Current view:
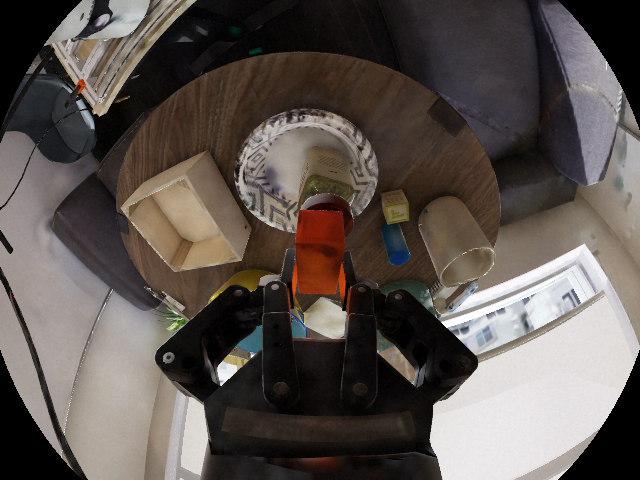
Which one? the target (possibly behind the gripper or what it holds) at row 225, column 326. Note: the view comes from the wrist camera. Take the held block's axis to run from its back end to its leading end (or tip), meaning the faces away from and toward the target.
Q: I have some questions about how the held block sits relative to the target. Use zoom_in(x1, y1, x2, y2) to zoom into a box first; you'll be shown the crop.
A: zoom_in(270, 180, 380, 290)
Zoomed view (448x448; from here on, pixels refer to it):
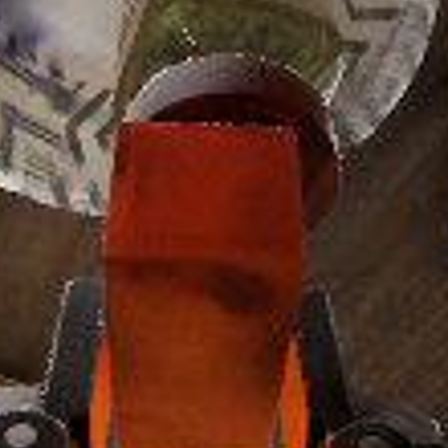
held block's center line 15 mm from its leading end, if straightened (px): [199, 305]
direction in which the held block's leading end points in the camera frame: [0.01, -0.75, 0.66]
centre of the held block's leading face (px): [200, 244]

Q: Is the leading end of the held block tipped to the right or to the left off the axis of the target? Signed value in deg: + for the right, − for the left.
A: 1

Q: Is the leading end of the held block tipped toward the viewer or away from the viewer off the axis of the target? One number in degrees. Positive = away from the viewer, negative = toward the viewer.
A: -5

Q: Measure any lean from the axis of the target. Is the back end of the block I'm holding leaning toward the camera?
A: No.
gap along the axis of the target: 16.9 mm
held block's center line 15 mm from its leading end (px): [198, 310]
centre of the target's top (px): [228, 183]
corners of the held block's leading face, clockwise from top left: [116, 117], [296, 124], [264, 341], [125, 337]
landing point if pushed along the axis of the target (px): [200, 183]

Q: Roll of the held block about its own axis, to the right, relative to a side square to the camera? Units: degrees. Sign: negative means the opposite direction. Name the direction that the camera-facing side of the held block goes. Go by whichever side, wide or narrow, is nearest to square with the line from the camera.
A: 1

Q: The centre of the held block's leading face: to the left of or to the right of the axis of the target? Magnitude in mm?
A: left, 5.5 mm

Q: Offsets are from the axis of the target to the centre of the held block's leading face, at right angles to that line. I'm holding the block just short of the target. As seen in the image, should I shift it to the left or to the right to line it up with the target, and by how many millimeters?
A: To the right, 5.5 mm
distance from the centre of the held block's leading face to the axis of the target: 5.5 mm
